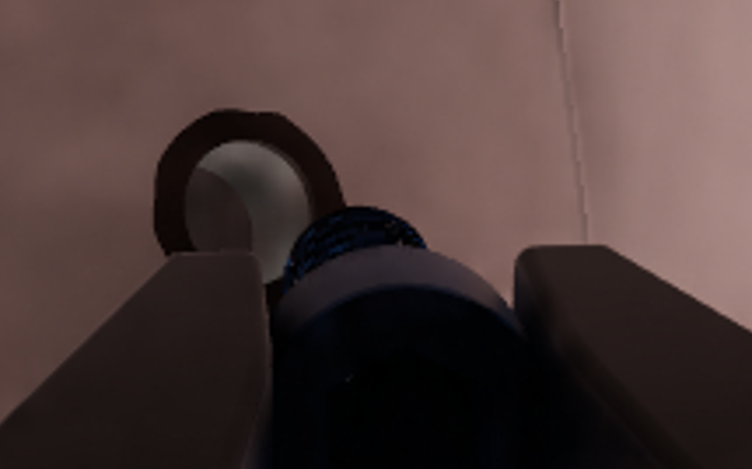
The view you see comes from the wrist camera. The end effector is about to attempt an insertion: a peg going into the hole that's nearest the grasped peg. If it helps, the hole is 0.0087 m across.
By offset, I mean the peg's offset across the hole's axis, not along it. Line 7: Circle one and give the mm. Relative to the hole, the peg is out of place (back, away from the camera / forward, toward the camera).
Forward, toward the camera, 4.6 mm
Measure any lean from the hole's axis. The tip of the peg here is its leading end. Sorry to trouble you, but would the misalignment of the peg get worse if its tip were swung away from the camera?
Yes
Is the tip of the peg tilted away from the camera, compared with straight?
Yes
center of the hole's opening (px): (250, 211)
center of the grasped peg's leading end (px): (358, 279)
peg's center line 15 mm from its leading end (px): (381, 353)
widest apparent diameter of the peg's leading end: 154 px
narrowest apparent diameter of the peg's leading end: 150 px
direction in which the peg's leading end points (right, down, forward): [-0.02, -0.02, 1.00]
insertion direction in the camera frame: [-0.39, 0.31, 0.87]
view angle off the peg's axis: 14°
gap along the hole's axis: 20.1 mm
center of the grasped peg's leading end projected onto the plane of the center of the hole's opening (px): (214, 322)
